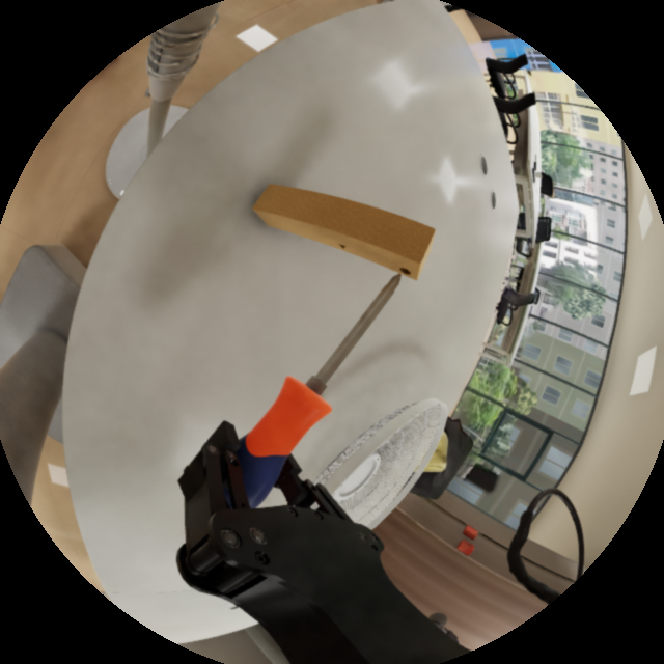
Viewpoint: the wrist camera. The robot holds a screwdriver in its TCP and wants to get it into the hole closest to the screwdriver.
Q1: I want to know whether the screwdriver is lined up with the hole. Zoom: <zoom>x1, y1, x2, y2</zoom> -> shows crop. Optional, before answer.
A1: <zoom>350, 230, 460, 340</zoom>
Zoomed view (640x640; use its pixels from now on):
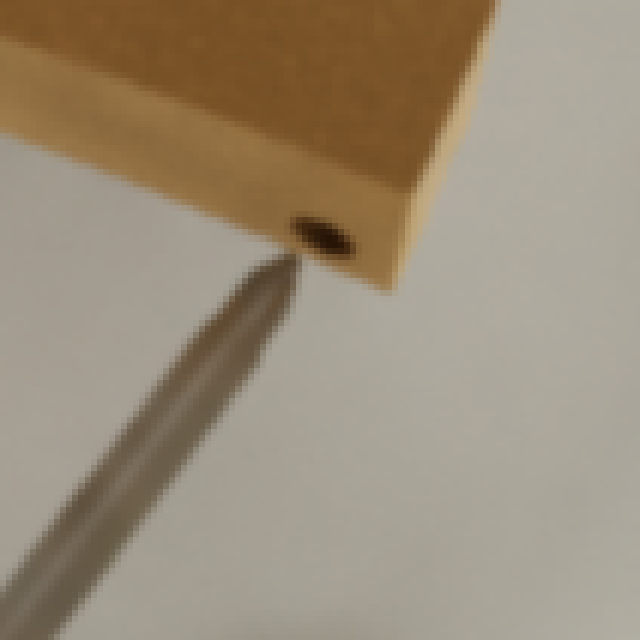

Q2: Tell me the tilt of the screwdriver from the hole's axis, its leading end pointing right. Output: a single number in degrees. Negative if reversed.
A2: +9

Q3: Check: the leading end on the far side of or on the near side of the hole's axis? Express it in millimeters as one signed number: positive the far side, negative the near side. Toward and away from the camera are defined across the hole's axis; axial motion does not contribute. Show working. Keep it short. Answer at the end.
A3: Leading end at (294, 257), hole at (322, 237)
Gap along the axis ≈ 4.1 mm
Pushed straight in, it lands at (311, 223)
Its miss has a component of 7.1 px to the near side
Scale that way ≈ 3.61 px/mm
Offset = 7.1 / 3.61 = 2.0 mm
So: -2.0

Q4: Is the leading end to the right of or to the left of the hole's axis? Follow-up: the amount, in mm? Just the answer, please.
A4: left, 1.7 mm

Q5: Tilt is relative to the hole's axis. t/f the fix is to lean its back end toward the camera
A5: false

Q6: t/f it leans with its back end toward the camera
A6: true
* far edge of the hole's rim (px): (316, 249)
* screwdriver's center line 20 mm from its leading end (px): (189, 401)
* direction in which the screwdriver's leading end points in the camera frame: [0.61, -0.77, 0.18]
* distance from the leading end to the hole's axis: 2.6 mm
